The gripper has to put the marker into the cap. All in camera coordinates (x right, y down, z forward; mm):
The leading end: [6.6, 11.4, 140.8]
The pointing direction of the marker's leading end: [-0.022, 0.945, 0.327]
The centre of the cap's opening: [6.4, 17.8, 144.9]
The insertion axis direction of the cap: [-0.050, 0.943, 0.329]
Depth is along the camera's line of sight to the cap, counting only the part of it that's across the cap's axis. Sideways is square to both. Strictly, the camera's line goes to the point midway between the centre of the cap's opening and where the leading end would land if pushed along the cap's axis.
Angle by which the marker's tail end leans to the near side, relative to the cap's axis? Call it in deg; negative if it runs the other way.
0.0
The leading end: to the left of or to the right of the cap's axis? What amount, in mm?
left, 0.1 mm
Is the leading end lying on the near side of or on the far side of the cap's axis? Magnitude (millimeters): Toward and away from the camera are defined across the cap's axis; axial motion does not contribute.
near side, 1.8 mm
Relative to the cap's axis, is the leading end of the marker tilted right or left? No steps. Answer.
right
